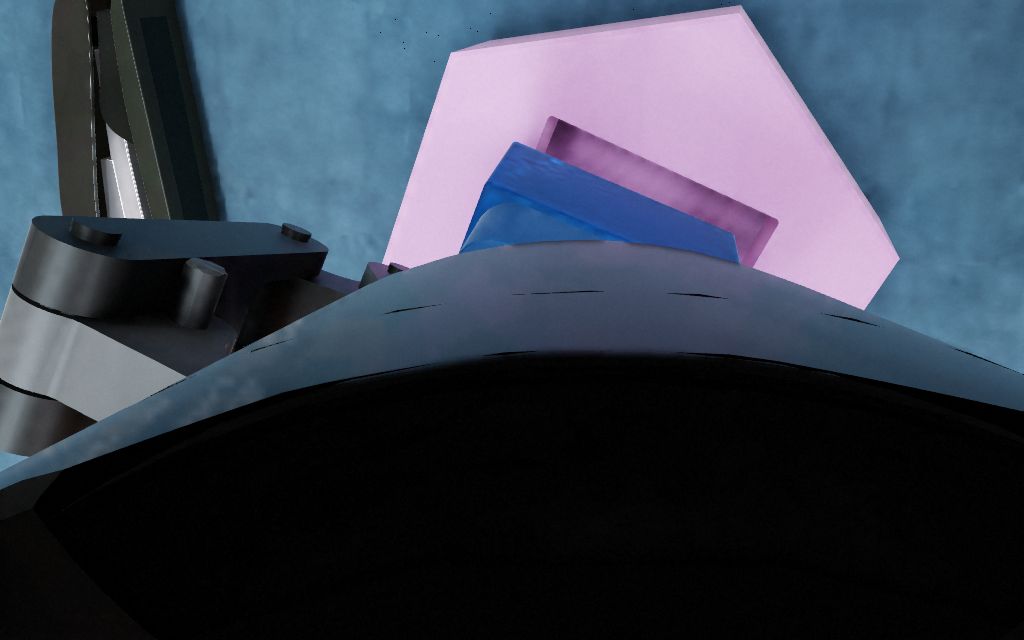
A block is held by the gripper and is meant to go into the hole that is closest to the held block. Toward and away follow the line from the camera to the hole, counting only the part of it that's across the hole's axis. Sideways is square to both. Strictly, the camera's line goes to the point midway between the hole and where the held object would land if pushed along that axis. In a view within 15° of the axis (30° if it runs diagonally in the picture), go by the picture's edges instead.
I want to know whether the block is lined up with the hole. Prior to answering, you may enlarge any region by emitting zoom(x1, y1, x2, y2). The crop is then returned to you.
zoom(320, 0, 950, 630)
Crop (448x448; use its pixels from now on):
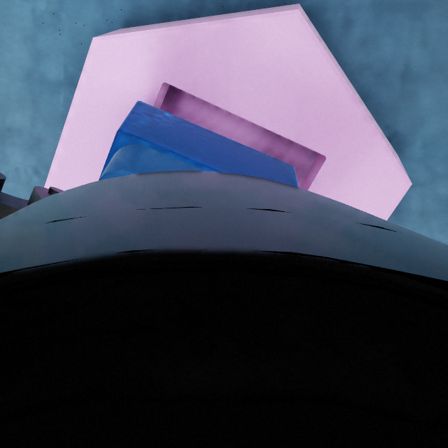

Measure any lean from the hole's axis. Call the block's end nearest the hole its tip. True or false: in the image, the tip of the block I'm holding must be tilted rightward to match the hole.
True

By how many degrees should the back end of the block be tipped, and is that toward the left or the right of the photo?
6°, toward the left.

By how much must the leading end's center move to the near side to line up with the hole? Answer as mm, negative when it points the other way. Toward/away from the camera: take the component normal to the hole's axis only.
3.4

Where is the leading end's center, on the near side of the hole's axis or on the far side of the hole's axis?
far side

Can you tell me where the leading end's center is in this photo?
(183, 204)

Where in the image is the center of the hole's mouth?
(207, 194)

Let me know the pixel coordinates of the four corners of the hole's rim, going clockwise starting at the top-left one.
(163, 81), (327, 156), (246, 293), (105, 225)

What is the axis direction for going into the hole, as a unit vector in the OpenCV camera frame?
[0.26, -0.40, 0.88]

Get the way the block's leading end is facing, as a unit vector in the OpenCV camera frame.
[0.17, -0.45, 0.88]

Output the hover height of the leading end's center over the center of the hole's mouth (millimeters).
12.4

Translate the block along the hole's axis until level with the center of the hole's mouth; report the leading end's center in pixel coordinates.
(188, 193)
